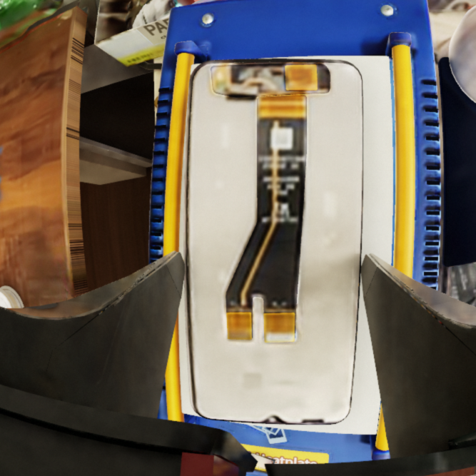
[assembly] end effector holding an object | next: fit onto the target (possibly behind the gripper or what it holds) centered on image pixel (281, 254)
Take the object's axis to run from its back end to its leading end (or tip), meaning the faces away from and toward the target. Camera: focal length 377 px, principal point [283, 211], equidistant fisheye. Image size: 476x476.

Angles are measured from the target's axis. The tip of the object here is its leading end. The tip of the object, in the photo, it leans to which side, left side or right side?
left
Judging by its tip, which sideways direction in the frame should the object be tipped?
Right
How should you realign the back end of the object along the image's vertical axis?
Tilt it up
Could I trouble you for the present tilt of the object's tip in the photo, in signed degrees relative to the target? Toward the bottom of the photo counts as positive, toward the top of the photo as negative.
-3°
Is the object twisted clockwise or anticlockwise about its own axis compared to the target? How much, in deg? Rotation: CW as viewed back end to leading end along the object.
anticlockwise, 1°
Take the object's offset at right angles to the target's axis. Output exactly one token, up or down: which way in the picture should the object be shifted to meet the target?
down
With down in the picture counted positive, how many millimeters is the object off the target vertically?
-4.0 mm
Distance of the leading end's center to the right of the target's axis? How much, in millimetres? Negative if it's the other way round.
1.5
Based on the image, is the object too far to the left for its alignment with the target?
No
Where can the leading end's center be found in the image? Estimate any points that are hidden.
[271, 251]
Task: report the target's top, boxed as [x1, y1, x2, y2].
[179, 52, 396, 445]
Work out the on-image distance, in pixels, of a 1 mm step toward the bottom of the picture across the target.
2.0
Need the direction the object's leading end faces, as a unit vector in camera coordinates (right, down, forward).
[0.00, -0.02, 1.00]
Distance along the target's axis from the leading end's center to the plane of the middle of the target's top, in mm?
Unclear when looking along the axis: probably 18 to 37 mm. A side view would help.
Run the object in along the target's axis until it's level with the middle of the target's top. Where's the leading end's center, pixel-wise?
[284, 246]
